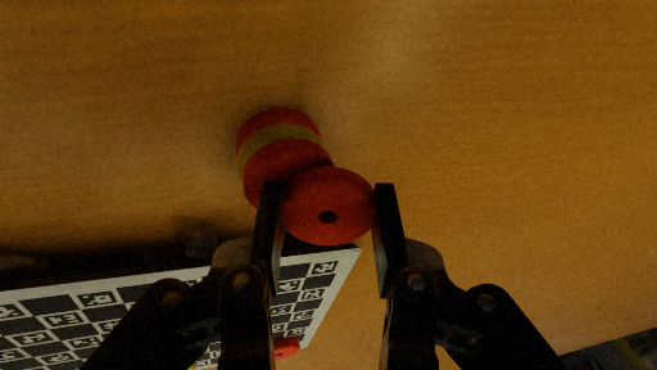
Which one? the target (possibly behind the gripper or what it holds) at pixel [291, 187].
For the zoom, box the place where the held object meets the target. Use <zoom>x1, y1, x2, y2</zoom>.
<zoom>200, 60, 450, 310</zoom>
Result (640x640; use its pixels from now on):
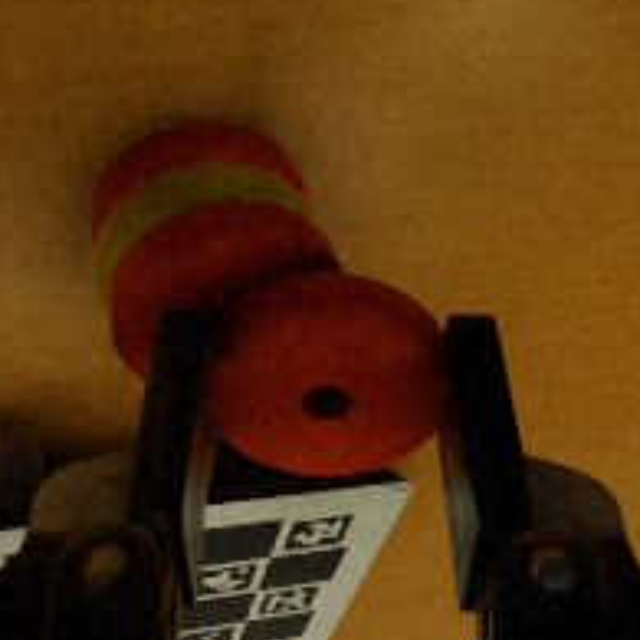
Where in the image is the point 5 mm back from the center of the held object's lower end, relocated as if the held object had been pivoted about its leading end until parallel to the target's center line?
[335, 383]
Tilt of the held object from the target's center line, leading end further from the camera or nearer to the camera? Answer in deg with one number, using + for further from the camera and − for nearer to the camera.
+8
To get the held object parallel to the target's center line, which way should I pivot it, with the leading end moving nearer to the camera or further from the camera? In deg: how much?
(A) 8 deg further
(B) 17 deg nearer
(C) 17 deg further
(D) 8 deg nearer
D
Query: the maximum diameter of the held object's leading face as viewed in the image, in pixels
241 px
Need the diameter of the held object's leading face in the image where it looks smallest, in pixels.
168 px
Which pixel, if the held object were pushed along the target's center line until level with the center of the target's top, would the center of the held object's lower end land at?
[315, 323]
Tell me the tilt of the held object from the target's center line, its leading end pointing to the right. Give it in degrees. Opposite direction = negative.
+14
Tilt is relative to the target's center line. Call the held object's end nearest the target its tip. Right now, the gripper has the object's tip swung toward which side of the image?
Right
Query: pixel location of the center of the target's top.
[234, 325]
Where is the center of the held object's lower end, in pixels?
[327, 359]
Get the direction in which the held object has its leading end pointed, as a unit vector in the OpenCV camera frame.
[0.00, -0.69, 0.72]
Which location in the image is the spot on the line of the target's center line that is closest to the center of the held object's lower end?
[244, 362]
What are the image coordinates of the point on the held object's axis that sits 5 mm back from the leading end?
[327, 382]
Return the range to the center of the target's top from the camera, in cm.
15.1 cm
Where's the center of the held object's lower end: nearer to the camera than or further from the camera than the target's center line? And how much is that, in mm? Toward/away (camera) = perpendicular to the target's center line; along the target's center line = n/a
further, 5.3 mm
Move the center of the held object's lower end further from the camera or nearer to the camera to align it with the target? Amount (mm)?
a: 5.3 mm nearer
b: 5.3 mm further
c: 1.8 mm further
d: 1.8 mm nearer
a
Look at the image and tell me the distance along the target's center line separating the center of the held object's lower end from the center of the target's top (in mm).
7.5 mm
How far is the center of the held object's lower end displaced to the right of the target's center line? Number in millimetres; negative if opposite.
+12.4
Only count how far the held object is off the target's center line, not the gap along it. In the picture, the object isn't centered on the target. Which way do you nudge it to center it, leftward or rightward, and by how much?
Leftward, 12.4 mm
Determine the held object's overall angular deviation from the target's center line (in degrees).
16 deg
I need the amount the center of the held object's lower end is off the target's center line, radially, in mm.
13.5 mm
